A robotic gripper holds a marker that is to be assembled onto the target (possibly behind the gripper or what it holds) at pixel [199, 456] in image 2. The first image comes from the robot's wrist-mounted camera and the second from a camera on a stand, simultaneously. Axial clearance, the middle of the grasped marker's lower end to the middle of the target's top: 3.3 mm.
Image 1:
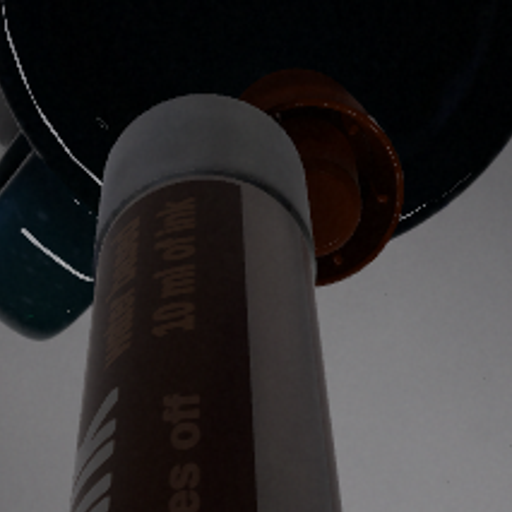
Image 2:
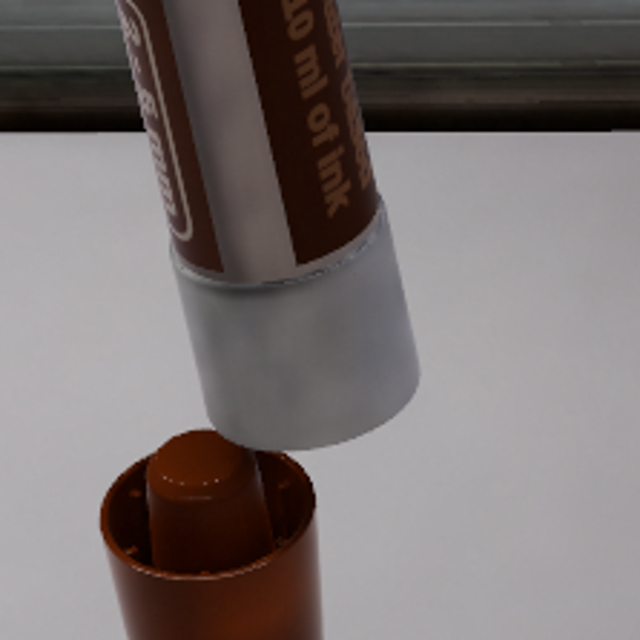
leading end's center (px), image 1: (204, 191)
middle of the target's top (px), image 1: (312, 212)
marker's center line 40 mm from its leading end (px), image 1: (205, 437)
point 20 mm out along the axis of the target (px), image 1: (327, 280)
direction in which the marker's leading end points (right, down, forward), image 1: [0.00, -0.61, 0.79]
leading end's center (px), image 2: (314, 393)
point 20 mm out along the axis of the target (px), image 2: (172, 267)
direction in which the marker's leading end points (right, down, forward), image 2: [0.20, 0.84, 0.50]
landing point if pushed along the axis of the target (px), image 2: (318, 424)
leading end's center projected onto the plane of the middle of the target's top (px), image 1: (204, 182)
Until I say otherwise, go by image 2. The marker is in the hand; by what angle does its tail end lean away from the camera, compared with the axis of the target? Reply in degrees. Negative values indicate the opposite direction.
+8
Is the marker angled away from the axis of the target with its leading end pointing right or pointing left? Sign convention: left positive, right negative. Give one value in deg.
-4
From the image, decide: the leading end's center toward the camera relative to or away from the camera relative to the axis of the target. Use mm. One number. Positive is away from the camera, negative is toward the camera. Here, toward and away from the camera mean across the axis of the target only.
+2.1
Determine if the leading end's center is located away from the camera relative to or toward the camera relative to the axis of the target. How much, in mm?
away, 2.1 mm
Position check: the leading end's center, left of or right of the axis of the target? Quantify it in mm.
right, 10.0 mm
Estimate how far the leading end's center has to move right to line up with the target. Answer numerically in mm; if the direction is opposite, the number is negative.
-10.0
